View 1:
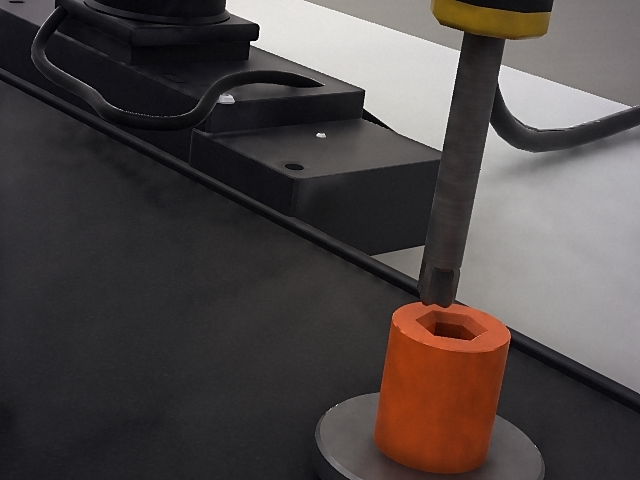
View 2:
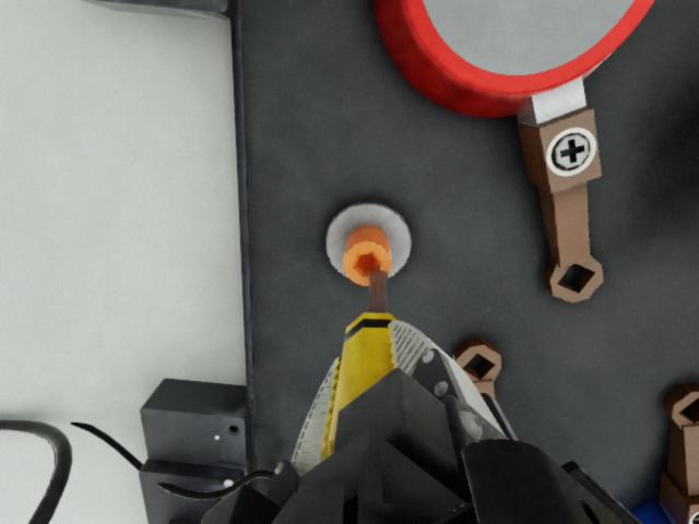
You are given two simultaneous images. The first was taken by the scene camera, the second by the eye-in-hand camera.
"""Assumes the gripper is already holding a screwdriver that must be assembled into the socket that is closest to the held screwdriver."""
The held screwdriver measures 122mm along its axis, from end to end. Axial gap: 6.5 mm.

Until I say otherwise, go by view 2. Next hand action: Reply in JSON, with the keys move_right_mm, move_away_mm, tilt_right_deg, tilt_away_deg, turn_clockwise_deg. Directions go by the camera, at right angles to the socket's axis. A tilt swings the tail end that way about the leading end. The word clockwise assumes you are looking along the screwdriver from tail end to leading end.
{"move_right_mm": -6.2, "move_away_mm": -1.6, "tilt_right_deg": 1, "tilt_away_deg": 0, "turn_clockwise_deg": 0}
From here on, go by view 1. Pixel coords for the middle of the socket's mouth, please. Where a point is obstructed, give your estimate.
(451, 325)
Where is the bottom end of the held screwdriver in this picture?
(434, 302)
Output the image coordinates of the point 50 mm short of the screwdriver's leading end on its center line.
(474, 91)
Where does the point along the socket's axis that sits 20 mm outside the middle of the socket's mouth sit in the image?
(465, 245)
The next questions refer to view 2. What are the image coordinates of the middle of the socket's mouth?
(367, 264)
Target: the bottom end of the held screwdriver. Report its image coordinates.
(378, 271)
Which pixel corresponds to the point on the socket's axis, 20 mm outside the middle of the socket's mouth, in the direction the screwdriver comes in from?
(366, 279)
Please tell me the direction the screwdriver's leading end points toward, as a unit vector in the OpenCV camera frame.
[0.08, -0.39, 0.92]
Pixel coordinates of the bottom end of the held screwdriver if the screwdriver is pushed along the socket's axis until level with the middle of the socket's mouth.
(378, 267)
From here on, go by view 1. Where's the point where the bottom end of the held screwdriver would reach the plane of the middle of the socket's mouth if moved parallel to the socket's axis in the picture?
(429, 328)
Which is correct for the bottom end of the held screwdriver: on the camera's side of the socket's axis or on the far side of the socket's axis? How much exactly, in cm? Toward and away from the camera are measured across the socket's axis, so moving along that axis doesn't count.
Camera's side, 0.42 cm
